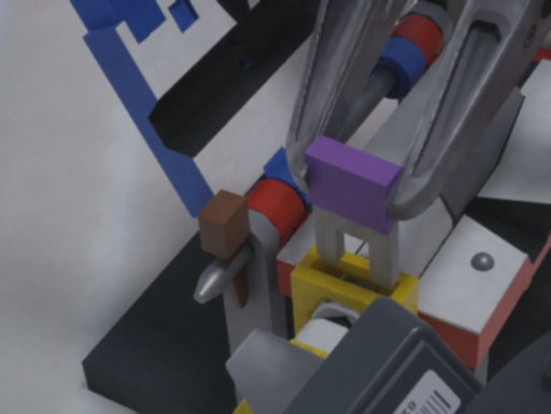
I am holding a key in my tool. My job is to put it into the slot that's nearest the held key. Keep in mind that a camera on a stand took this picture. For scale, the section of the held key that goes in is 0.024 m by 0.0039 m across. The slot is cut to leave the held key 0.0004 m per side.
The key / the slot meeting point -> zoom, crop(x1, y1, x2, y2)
crop(210, 90, 480, 360)
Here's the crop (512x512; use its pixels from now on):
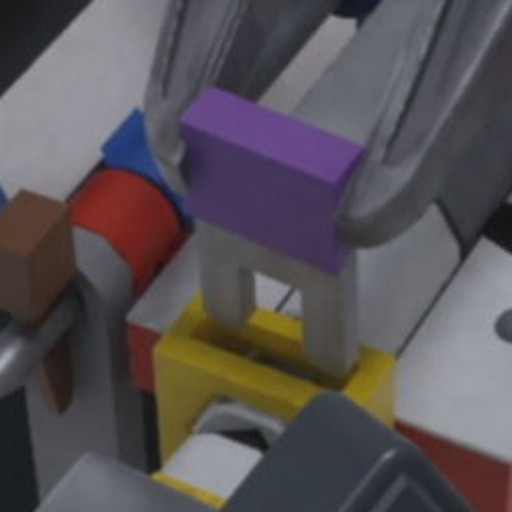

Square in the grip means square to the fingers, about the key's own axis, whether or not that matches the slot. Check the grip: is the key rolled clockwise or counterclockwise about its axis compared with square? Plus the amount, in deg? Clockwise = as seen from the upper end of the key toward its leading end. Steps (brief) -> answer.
Across its leading end, its midline runs from (213, 316) to (348, 376)
Square in the fingers, that would run from (209, 322) to (352, 370)
So it's rolled about 6° clockwise
So: Clockwise, 6°

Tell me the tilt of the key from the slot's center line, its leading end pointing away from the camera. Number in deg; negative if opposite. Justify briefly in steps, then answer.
If it were straight, the key would be seen about 44° from end-on
It's seen about 41° from end-on
Its upper end leans 44 - 41 = 3° toward the camera, so its leading end points away from the camera
So: 3

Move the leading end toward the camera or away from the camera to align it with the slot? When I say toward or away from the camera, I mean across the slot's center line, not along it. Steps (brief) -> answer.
Leading end at (280, 346), slot at (274, 350)
Gap along the axis ≈ 3.4 mm
Pushed straight in, it lands at (280, 362)
Its miss has a component of 12.4 px toward the camera
Scale that way ≈ 4.98 px/mm
Offset = 12.4 / 4.98 = 2.5 mm
So: Away

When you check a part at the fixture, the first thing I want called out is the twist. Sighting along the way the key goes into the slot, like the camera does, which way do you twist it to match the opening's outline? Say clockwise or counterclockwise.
counterclockwise
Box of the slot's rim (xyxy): [188, 309, 360, 393]
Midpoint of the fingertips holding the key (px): (264, 199)
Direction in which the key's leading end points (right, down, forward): [0.08, 0.69, 0.72]
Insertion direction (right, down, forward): [0.06, 0.74, 0.67]
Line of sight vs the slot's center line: 44°
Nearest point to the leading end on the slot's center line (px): (273, 334)
